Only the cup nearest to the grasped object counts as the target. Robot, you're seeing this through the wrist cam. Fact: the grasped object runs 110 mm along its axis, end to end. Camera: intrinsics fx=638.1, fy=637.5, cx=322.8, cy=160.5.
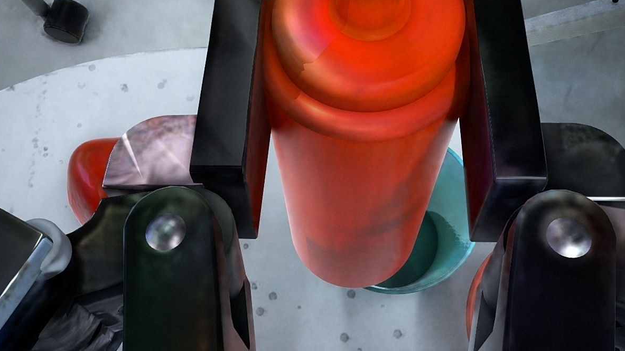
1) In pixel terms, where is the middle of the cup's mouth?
[393, 208]
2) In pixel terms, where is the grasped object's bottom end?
[353, 226]
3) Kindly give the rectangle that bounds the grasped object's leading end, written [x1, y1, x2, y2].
[291, 169, 415, 288]
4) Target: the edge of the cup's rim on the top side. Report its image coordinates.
[391, 130]
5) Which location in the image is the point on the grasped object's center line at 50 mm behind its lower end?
[364, 158]
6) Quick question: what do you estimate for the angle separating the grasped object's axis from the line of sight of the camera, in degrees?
16°
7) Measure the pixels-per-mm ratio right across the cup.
3.6
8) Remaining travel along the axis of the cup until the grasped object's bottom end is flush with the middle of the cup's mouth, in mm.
Can't tell exactly from nearly end-on: about 0 to 9 mm. A look from the side would settle it.
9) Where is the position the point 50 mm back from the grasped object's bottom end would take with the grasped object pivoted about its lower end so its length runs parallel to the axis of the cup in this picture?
[345, 183]
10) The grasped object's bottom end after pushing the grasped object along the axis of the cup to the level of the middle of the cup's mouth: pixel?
[353, 229]
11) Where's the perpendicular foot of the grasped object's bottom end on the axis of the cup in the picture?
[394, 205]
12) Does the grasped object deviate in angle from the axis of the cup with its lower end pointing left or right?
left
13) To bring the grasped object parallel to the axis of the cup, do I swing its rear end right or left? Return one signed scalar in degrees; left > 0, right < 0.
4
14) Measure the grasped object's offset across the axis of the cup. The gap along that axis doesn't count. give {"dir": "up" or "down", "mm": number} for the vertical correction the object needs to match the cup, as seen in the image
{"dir": "up", "mm": 5.8}
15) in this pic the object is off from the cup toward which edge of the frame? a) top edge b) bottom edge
b
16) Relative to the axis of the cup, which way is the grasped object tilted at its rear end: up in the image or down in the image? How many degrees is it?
up, 6°
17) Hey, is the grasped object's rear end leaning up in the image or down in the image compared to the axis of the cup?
up
